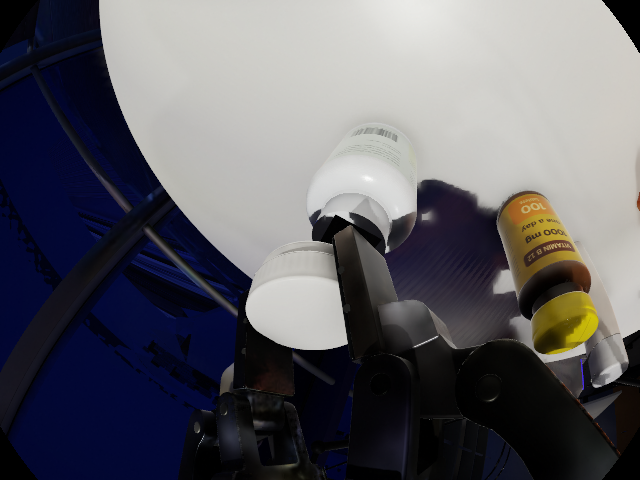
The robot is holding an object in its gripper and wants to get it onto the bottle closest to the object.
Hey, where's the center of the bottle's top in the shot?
(347, 243)
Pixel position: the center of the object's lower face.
(311, 281)
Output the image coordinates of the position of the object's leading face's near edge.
(323, 242)
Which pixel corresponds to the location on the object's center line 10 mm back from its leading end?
(309, 304)
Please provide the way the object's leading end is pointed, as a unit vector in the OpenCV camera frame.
[0.03, -0.61, 0.79]
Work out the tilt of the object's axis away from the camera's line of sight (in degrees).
47
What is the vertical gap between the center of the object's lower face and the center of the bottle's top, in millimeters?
25
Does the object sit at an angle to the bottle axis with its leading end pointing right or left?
Left
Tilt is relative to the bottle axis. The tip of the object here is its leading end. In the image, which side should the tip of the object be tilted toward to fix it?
Right
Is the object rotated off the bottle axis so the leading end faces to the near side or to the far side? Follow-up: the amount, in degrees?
8 degrees to the far side
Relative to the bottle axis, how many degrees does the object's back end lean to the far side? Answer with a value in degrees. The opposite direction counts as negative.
-8
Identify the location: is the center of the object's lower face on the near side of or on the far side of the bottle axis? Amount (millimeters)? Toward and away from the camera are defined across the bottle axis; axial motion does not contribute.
0 mm
